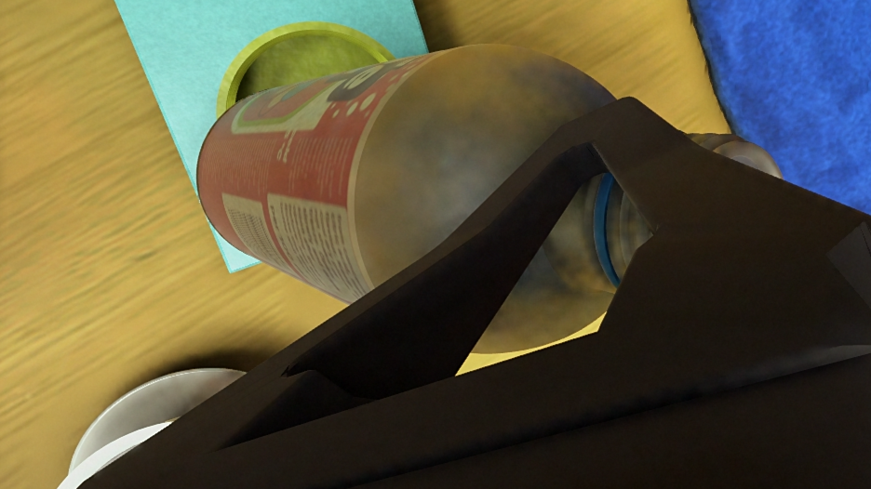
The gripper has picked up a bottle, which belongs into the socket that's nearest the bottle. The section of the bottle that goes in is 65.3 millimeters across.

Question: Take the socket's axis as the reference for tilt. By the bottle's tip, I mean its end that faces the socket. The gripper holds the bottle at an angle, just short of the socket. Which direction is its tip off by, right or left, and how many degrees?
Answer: Left, 18.9 degrees

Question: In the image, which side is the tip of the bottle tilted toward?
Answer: Left
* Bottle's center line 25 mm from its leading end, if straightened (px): (295, 184)
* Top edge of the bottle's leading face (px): (289, 86)

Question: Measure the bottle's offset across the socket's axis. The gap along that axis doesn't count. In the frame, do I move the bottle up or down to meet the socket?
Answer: up

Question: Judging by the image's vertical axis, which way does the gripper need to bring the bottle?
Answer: Up
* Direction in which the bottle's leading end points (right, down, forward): [-0.67, -0.04, 0.74]
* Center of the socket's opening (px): (323, 116)

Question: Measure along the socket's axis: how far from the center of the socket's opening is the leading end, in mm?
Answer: Can't tell exactly when looking along the axis: about 17 to 46 mm. A side view would settle it.
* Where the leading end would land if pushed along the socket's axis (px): (298, 167)
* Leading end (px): (297, 175)
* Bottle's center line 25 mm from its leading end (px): (321, 178)

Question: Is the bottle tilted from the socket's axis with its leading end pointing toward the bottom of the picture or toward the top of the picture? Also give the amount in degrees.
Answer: Down, 3.5°

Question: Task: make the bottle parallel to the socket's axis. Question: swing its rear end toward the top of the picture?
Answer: No
